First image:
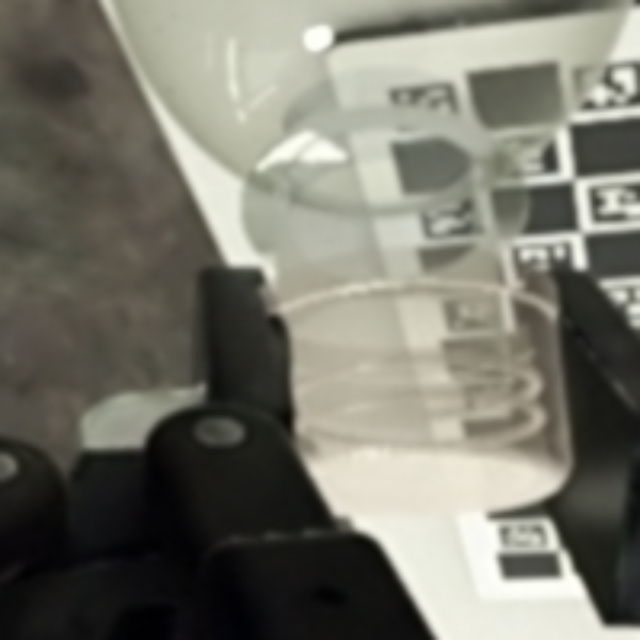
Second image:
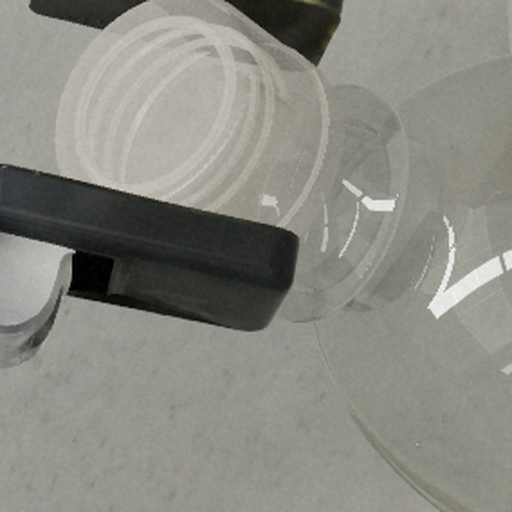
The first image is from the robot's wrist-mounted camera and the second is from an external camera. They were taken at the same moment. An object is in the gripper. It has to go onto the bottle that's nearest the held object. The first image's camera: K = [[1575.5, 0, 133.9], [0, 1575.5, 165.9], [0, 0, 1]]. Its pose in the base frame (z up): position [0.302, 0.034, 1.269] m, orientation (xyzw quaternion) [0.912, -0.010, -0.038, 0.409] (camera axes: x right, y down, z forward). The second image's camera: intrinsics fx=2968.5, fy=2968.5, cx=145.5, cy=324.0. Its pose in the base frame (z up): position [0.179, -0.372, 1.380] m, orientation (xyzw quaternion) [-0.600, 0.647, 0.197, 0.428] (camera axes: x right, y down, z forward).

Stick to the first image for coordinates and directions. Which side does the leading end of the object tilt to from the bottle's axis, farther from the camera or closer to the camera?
Closer
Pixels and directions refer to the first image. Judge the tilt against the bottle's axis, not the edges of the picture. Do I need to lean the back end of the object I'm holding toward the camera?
Yes.
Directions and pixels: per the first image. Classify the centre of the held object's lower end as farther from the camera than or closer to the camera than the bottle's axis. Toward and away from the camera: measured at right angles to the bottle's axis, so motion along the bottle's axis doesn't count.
Closer
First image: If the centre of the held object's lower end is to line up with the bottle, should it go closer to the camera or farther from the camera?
Farther
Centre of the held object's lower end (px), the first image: (402, 301)
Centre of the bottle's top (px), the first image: (383, 223)
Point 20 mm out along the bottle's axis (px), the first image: (392, 376)
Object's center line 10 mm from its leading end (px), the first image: (409, 394)
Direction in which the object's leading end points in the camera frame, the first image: [0.01, -0.91, 0.42]
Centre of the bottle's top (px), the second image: (308, 197)
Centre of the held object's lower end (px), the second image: (237, 163)
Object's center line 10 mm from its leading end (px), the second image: (193, 132)
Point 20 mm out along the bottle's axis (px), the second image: (185, 151)
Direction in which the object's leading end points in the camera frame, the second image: [0.57, 0.34, 0.75]
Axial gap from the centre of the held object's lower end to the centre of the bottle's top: 11.1 mm
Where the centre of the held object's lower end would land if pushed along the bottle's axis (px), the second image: (305, 188)
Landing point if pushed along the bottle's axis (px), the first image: (397, 218)
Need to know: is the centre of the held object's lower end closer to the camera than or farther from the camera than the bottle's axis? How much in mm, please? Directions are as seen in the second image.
1.3 mm farther
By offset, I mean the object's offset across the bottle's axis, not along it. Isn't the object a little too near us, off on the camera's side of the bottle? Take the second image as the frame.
No
